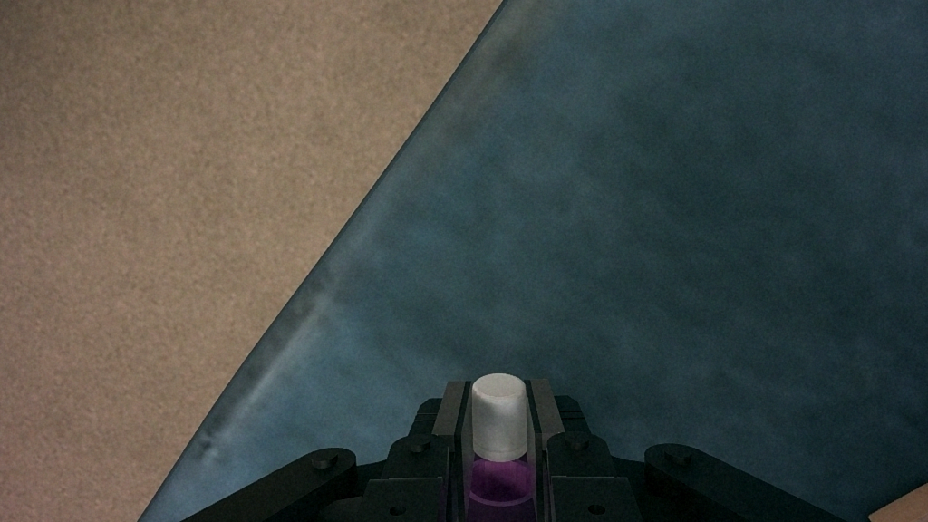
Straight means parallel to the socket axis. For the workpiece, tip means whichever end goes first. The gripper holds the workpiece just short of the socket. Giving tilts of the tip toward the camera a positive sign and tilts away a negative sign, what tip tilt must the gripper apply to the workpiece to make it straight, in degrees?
+5°
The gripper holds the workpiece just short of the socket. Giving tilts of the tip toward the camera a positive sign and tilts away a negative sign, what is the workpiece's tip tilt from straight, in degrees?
-5°
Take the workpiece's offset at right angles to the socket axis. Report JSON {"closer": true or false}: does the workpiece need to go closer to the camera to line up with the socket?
{"closer": false}
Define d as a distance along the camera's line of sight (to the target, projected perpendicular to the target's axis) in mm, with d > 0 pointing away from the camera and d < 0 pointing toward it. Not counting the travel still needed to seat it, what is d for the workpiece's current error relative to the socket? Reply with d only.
-3.5
